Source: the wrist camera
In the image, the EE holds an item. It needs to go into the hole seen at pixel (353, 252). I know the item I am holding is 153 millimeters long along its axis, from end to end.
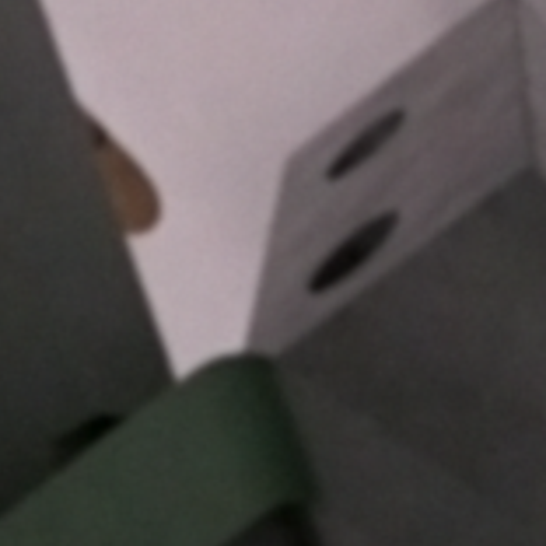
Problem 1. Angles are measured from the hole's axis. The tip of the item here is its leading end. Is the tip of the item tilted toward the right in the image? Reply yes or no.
yes
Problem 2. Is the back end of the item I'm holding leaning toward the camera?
Yes.
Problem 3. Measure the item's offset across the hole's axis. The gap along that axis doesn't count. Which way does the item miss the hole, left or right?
left
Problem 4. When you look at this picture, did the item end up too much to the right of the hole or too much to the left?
left
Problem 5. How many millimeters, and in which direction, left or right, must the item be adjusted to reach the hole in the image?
11 mm, right
